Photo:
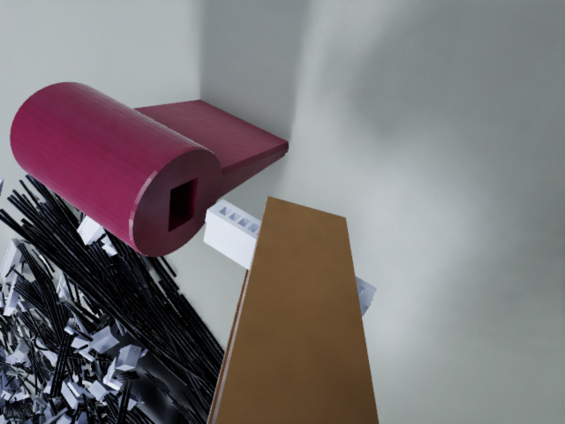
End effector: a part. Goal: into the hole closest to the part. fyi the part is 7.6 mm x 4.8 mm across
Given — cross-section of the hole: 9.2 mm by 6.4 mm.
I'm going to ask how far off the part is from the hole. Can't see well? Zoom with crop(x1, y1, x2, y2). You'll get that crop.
crop(150, 140, 280, 270)
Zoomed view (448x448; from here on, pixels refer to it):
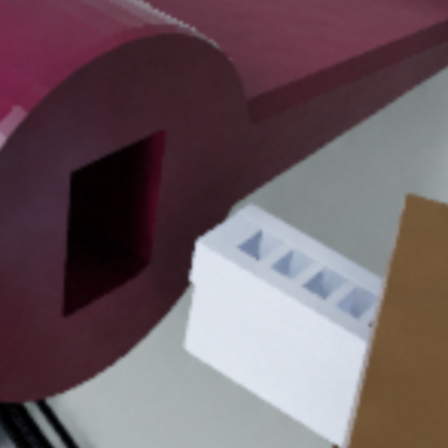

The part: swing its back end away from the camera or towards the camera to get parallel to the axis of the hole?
Towards

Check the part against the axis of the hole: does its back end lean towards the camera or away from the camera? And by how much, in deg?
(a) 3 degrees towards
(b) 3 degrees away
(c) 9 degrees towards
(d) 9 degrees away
b

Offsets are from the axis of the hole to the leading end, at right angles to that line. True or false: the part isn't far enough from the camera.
False
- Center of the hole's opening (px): [114, 224]
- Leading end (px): [213, 274]
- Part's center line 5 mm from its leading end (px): [288, 319]
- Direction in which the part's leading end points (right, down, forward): [-0.84, -0.47, 0.25]
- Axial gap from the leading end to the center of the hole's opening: 0.37 cm
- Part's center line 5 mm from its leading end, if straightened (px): [286, 318]
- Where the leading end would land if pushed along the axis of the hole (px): [160, 241]
